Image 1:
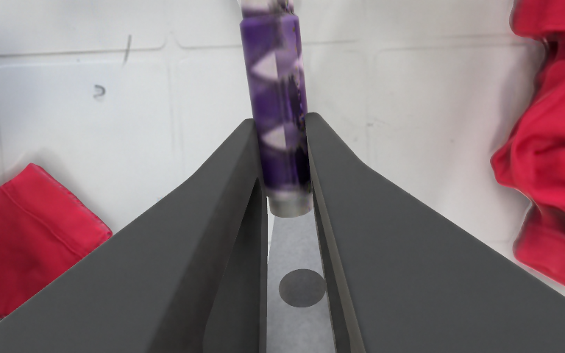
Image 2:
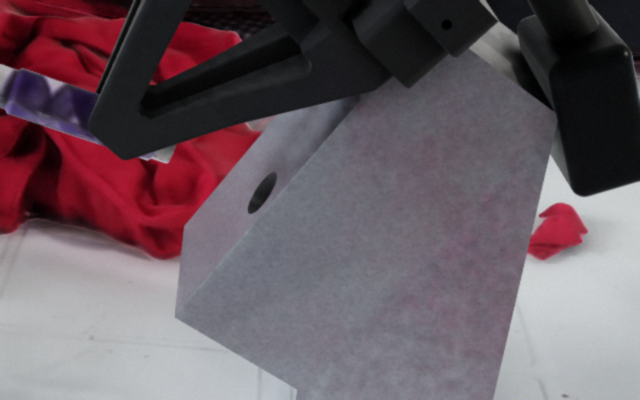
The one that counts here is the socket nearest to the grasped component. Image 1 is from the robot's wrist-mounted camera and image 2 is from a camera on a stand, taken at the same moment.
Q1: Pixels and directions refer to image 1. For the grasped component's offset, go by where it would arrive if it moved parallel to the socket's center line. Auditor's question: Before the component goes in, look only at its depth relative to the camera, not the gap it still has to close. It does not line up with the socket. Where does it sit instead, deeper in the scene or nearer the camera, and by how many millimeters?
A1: Deeper in the scene, 2.1 mm

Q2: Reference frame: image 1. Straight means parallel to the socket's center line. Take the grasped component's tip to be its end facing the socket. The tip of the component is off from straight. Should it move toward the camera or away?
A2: away
